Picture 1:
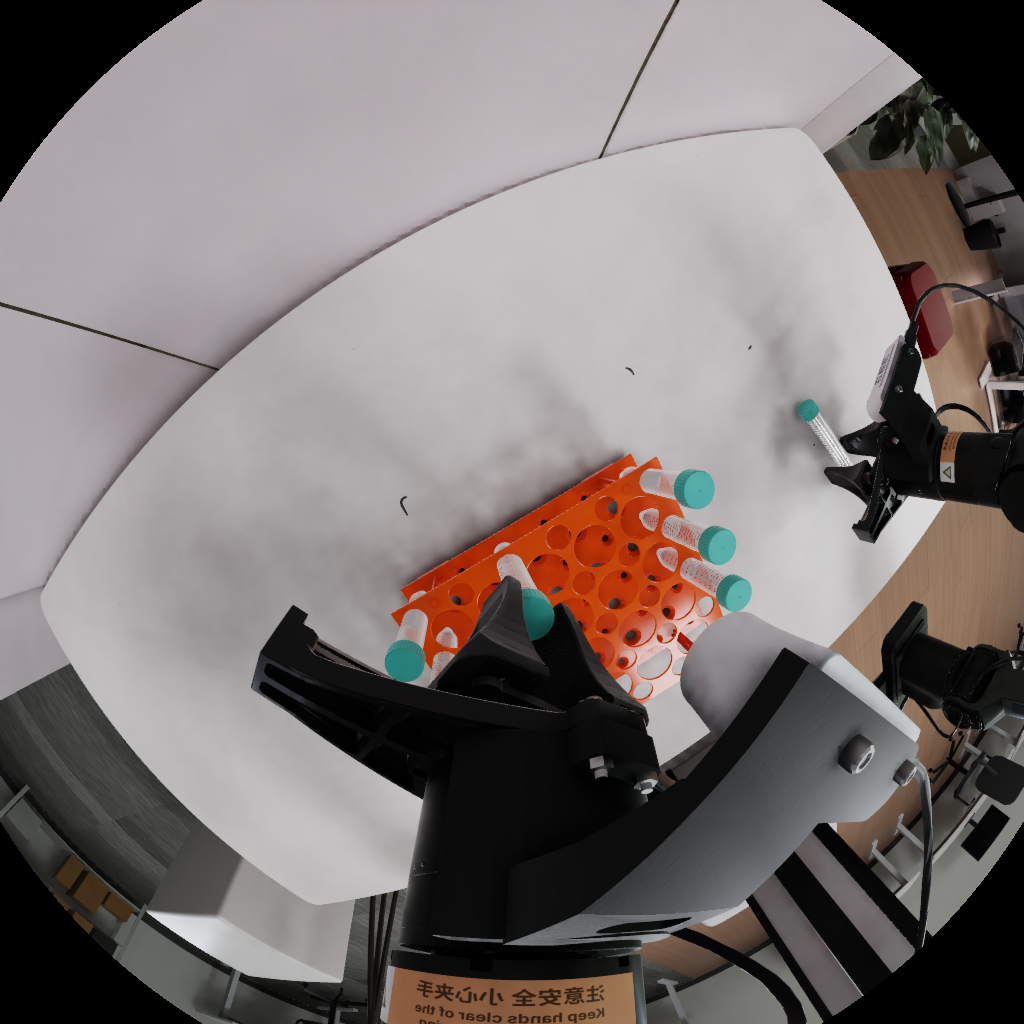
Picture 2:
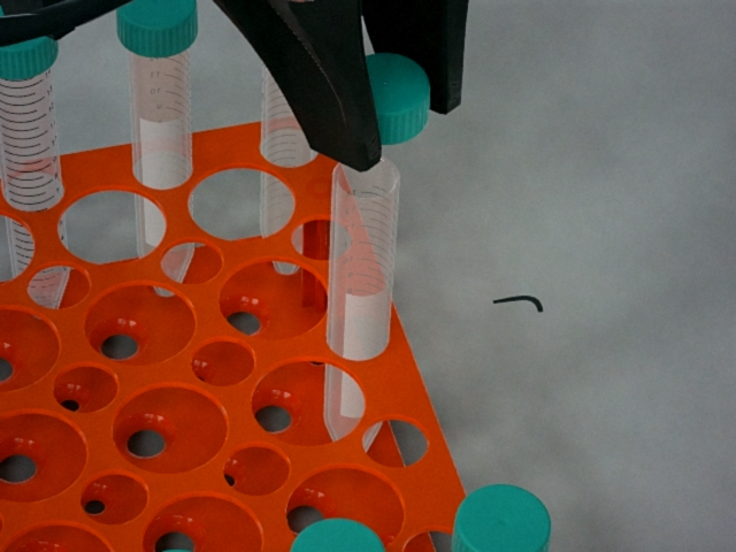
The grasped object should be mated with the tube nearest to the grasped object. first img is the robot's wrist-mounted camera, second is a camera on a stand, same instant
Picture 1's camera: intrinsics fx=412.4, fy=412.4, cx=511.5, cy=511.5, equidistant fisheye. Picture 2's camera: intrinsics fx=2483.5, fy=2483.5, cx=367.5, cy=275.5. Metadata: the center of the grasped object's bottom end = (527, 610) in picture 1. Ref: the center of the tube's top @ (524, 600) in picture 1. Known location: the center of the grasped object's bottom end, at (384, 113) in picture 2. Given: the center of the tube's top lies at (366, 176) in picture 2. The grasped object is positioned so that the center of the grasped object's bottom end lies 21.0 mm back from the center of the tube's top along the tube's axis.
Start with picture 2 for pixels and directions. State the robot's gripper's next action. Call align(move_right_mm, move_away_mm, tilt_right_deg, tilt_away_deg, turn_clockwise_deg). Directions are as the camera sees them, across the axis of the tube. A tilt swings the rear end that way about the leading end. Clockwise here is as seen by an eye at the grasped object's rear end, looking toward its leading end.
align(-3.5, -0.9, 0, 1, 0)
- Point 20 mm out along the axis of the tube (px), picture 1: (530, 615)
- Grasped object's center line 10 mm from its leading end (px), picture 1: (530, 619)
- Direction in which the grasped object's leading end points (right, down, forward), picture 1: [-0.13, -0.16, 0.98]
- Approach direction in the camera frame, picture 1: [-0.11, -0.16, 0.98]
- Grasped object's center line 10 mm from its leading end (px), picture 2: (385, 83)
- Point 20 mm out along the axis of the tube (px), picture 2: (369, 118)
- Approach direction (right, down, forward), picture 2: [-0.03, 0.67, 0.74]
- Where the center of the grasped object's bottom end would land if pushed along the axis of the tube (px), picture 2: (380, 174)
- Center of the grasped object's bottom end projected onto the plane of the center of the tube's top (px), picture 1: (520, 594)

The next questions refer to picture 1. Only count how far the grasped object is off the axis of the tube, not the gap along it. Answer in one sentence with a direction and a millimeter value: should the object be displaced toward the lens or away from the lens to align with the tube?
It should be displaced 3.6 mm away from the lens.

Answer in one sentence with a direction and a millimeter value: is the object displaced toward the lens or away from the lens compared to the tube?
It is displaced 3.6 mm toward the lens.
